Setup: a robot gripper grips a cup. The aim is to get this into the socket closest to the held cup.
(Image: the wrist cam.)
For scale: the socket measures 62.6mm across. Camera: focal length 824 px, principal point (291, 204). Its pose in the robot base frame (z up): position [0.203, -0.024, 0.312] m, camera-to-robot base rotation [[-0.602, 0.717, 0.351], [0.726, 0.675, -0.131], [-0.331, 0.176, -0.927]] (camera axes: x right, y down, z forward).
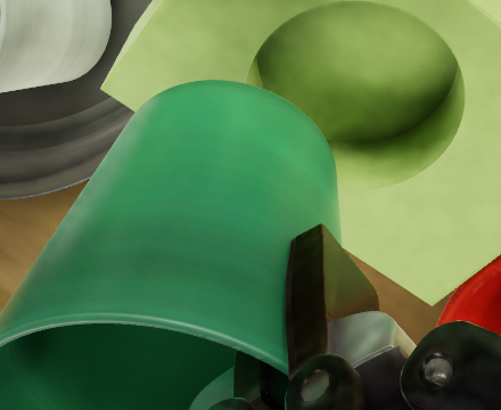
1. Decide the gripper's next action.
Tilt the cup's rear end 4.4 degrees nearer to the camera, pivoting on its leading end. Move the cup 30.8 mm to the right and 5.7 mm nearer to the camera. Then slide it straight in.

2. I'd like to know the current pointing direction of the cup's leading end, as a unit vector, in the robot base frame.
[-0.29, -0.47, -0.83]

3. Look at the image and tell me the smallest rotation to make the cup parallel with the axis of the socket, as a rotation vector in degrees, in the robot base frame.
[2, -4, 1]

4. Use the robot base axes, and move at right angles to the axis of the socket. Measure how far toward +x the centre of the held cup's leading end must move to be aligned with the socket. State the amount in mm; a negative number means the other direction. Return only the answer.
-19.4

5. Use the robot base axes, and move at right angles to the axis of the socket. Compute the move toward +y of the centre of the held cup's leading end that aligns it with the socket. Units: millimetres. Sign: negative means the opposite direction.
23.4

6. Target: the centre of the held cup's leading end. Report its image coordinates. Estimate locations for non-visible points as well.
(229, 166)

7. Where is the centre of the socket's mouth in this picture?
(353, 103)

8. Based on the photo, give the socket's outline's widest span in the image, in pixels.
219

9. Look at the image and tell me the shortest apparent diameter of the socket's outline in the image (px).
189

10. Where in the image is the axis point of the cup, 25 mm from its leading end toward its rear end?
(212, 233)

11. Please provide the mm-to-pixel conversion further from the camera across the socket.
3.0

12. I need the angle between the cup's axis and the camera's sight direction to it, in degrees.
41.0

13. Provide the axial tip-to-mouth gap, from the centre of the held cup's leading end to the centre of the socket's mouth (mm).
32.2

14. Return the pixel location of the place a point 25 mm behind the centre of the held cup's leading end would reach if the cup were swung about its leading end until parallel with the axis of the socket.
(213, 227)

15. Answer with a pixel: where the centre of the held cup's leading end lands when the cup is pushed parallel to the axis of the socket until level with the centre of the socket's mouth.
(246, 102)

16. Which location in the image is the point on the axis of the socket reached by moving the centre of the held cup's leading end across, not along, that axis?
(349, 168)
